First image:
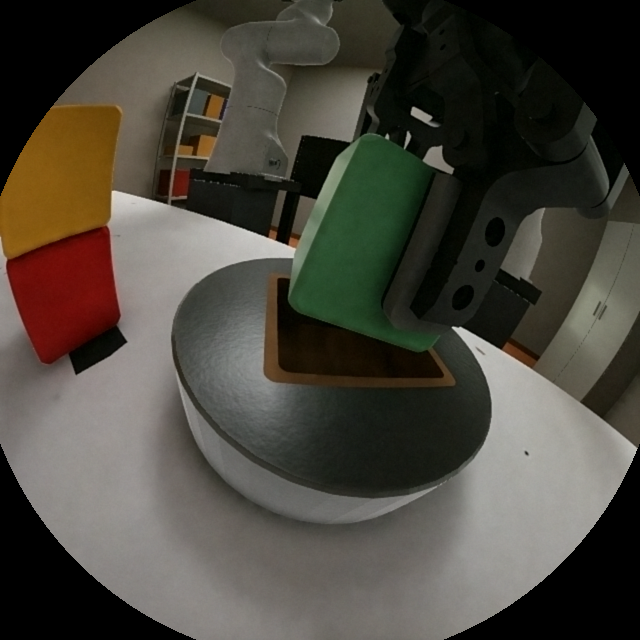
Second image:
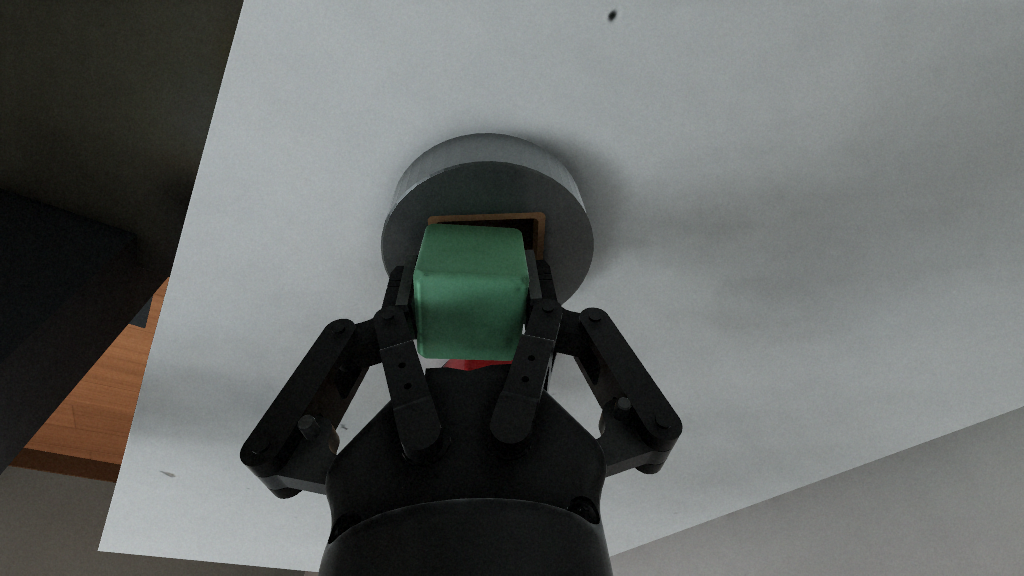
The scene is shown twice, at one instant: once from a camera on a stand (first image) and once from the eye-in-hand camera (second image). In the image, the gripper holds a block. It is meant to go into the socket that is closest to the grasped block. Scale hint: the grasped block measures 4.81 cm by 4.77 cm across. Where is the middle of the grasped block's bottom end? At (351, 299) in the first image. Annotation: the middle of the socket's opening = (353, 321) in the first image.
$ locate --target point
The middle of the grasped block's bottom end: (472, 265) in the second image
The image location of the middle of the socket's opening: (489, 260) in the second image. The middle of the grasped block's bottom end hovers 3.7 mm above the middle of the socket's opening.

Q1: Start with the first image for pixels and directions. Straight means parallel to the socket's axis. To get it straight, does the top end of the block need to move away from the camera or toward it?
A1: Toward

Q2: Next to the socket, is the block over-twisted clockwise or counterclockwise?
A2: clockwise

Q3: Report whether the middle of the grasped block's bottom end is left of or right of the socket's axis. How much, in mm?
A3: Left, 3.4 mm

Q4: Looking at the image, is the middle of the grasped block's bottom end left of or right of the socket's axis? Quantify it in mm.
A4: Left, 3.4 mm

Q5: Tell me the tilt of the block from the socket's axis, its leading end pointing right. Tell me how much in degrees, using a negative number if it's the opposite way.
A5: -7

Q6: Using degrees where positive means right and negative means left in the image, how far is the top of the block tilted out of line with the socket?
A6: 7°

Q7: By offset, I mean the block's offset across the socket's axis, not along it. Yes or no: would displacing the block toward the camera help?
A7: Yes

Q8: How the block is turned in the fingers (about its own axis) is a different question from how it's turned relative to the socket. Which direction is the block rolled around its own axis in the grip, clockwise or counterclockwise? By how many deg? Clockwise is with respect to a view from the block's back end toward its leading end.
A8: Clockwise, 6 degrees
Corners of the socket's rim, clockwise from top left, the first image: (277, 276), (388, 297), (446, 378), (278, 371)
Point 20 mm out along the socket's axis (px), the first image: (374, 268)
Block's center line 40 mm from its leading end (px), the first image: (404, 199)
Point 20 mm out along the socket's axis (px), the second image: (489, 285)
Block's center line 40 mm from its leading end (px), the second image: (470, 311)
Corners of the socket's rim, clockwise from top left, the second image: (434, 221), (538, 218), (535, 293), (446, 297)
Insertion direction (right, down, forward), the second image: [-0.06, -0.68, 0.73]
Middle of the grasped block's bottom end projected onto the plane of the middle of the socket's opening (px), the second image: (473, 260)
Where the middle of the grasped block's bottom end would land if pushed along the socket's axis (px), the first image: (348, 308)

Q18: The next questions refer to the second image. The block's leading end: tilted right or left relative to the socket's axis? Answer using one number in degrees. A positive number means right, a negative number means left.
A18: 1
